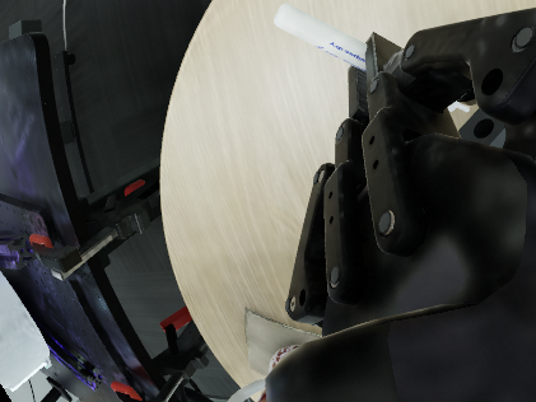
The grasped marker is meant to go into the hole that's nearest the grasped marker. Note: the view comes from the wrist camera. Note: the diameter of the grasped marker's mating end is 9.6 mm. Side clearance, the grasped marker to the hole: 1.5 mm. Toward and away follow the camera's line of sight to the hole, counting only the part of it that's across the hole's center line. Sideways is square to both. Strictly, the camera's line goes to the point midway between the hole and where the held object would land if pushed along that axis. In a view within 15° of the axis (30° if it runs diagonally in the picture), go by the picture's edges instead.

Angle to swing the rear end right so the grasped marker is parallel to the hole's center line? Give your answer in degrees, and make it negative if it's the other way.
+16

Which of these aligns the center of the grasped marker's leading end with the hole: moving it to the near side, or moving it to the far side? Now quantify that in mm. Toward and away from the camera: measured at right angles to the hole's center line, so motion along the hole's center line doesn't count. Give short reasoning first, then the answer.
Leading end at (468, 110), hole at (483, 128)
Gap along the axis ≈ 20.2 mm
Pushed straight in, it lands at (488, 130)
Its miss has a component of 4.8 px to the near side
Scale that way ≈ 1.31 px/mm
Offset = 4.8 / 1.31 = 3.7 mm
Final answer: 3.7 mm to the far side
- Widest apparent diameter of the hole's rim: 23 px
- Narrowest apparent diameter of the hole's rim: 16 px
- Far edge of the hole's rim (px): (478, 122)
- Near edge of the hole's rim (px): (489, 134)
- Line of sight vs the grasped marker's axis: 54°
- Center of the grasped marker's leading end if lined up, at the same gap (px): (464, 108)
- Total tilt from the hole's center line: 17°
